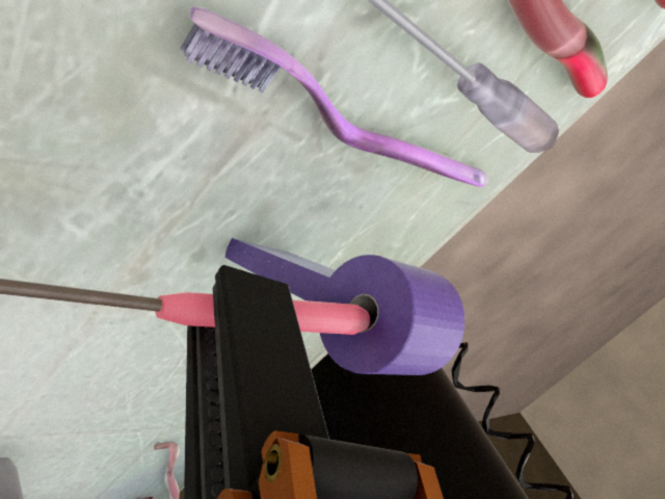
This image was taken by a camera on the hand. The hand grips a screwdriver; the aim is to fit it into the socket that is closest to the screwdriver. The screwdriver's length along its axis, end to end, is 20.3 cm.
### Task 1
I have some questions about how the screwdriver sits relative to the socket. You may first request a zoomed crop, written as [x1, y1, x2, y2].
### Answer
[260, 250, 400, 390]
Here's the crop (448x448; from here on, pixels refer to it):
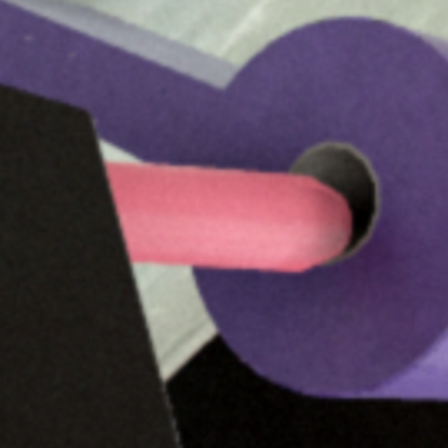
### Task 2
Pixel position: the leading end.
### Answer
(329, 225)
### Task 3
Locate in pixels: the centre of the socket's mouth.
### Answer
(328, 202)
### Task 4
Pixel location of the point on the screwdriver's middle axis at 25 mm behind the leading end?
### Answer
(142, 209)
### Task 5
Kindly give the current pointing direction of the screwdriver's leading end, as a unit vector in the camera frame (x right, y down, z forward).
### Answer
[0.75, 0.14, 0.64]
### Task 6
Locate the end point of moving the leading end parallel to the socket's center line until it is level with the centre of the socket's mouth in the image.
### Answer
(345, 227)
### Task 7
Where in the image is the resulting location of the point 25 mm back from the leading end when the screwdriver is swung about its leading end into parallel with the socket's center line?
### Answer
(176, 203)
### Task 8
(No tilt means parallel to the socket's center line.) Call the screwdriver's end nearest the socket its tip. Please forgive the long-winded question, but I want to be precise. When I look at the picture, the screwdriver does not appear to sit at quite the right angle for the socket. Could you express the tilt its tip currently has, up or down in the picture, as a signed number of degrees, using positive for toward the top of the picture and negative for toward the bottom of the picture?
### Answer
+2.4°
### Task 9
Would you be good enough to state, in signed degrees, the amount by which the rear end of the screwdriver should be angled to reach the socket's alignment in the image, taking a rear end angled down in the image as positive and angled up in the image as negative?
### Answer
-2.4°
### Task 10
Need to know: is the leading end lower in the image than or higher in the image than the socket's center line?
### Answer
lower
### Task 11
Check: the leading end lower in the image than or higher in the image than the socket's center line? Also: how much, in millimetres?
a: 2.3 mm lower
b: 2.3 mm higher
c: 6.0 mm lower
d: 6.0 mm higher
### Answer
a
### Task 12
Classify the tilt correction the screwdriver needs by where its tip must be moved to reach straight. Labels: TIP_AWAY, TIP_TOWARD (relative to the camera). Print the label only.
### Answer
TIP_AWAY
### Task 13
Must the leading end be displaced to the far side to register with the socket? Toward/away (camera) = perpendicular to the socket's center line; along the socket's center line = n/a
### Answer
yes
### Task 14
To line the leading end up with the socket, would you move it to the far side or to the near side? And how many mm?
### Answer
far side, 2.6 mm
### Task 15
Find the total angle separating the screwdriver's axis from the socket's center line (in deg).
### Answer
10.7 deg
